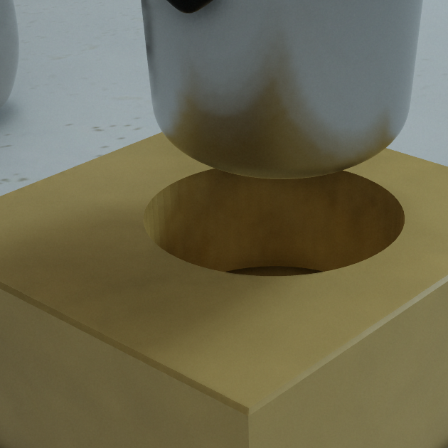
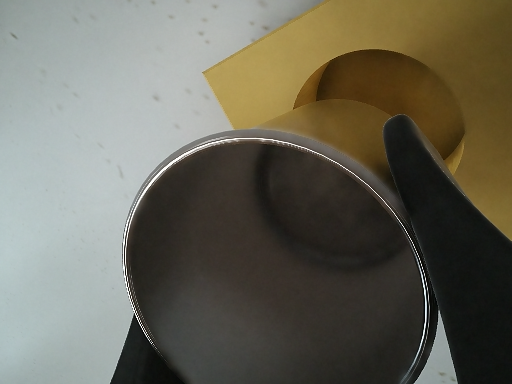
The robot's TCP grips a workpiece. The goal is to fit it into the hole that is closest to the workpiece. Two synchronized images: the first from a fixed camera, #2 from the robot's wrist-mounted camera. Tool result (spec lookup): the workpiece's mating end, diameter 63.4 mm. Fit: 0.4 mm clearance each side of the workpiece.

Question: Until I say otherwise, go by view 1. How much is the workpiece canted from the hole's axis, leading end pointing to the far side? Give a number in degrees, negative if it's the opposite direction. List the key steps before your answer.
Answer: If it were straight, the workpiece would be seen about 70° from end-on
It's seen about 59° from end-on
Its back end leans 70 - 59 = 11° to the near side, so its leading end points to the far side
=> 11
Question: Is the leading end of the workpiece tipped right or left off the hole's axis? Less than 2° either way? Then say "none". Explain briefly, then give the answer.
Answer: Leading end at (280, 112)
20 mm back along its center line: (281, 36)
If it were straight, that would be at (280, 30)
The difference has a component of 0.4 px right
At about 4.27 px/mm, that's 0.4 / 4.27 = 0.1 mm
Its back end leans asin(0.1 / 20) = 0° that way
=> none
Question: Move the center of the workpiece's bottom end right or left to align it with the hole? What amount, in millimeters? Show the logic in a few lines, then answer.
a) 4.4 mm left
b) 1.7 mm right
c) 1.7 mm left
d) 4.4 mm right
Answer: Leading end at (280, 112), hole at (274, 213)
Gap along the axis ≈ 21.1 mm
Pushed straight in, it lands at (280, 191)
Its miss has a component of 6.8 px right
Scale that way ≈ 3.97 px/mm
Offset = 6.8 / 3.97 = 1.7 mm
=> c
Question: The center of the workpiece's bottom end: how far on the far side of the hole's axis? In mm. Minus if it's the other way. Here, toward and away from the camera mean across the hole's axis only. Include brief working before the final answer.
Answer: View 1: leading end at (280, 112), hole at (274, 213)
View 2: leading end at (338, 186), hole at (371, 136)
Let g be the gap along the axis, d the offset away from view 1's camera, and s the offset to the right in view 1
s ≈ 1.7 mm
In view 1 it looks 24.6 mm out along the axis: 0.9 g + 0.43 d = 24.6
In view 2 it looks 20.6 mm out along the axis: 0.41 g + 0.91 d + 0.07 s = 20.6
Solving: g = 21.1 mm, d = 13.0 mm
=> 13.0
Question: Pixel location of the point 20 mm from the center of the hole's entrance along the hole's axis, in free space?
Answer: (273, 136)
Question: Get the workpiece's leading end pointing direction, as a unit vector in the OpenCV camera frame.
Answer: [0.00, 0.71, 0.70]
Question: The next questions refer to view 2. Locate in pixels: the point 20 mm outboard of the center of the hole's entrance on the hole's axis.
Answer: (358, 158)
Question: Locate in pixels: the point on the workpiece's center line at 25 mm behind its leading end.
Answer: (322, 209)
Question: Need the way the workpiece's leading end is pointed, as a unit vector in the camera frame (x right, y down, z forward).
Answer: [0.35, -0.29, 0.89]
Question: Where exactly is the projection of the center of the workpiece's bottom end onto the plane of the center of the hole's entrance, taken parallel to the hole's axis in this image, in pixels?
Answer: (353, 162)
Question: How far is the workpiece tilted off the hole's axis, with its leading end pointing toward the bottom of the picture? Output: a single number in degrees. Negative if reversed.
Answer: 11
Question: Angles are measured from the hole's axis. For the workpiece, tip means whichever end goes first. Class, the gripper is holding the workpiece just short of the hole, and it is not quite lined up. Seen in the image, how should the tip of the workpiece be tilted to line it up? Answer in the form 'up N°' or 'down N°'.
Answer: up 11°
